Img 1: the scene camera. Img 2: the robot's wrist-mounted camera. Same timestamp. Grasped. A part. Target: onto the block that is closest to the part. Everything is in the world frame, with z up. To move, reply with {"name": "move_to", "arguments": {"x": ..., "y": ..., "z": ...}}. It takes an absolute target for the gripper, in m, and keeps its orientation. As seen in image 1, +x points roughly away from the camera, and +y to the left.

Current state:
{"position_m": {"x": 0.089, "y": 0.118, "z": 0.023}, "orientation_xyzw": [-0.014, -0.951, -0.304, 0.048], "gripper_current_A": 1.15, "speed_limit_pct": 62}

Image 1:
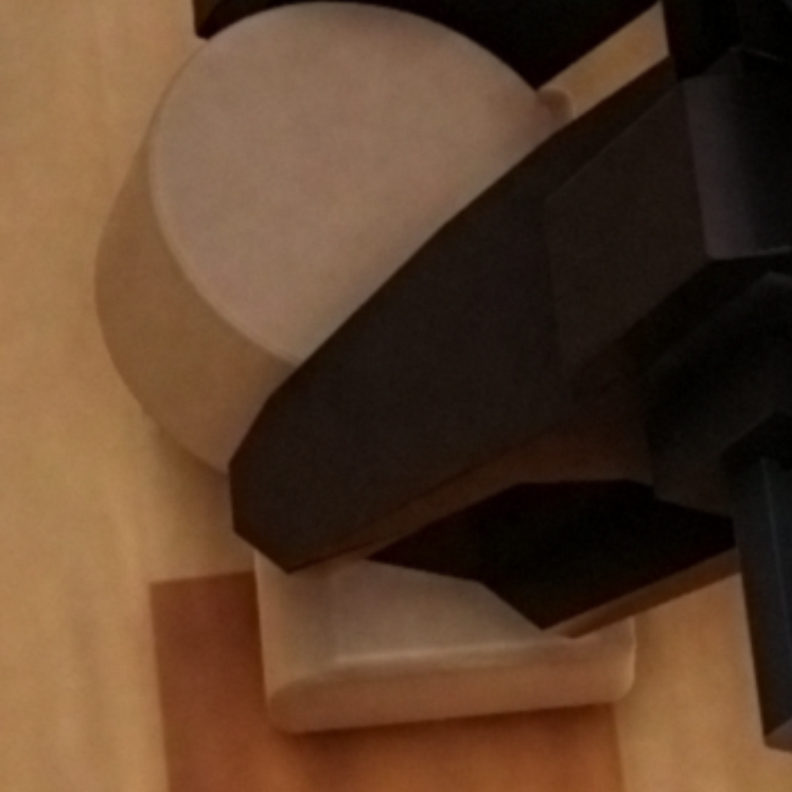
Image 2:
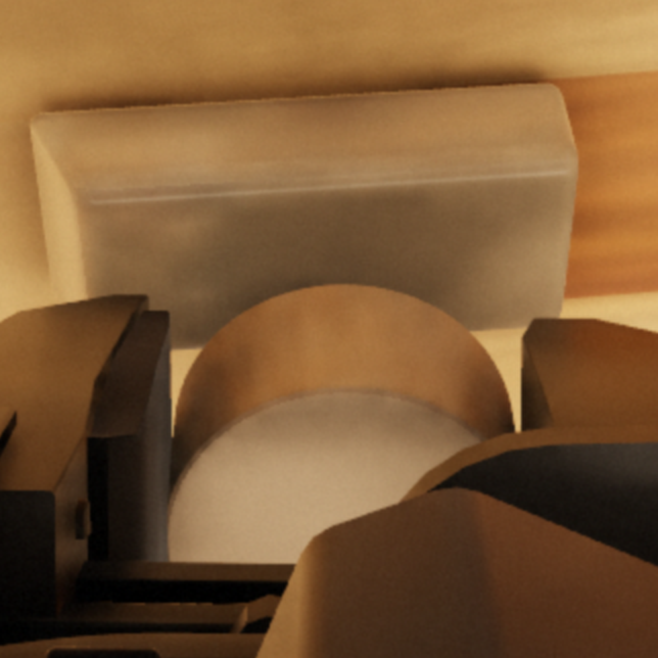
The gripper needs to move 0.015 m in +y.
{"name": "move_to", "arguments": {"x": 0.089, "y": 0.133, "z": 0.023}}
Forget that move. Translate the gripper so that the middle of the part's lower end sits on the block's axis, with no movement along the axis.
{"name": "move_to", "arguments": {"x": 0.089, "y": 0.111, "z": 0.023}}
